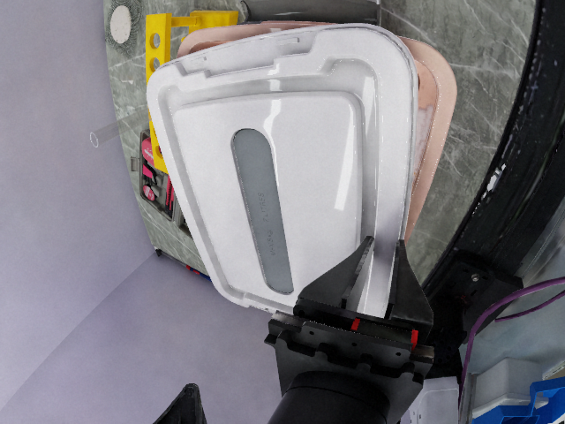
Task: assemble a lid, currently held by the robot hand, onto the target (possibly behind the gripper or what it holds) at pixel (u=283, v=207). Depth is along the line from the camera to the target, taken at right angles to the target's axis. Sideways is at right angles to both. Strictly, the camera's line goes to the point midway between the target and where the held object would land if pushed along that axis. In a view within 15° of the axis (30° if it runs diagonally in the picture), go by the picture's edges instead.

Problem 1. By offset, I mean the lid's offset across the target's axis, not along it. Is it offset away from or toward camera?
Away
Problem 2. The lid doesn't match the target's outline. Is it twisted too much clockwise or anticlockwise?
anticlockwise
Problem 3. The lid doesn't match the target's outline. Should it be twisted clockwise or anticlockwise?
clockwise
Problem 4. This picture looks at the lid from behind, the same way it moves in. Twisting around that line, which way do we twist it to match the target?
Clockwise.
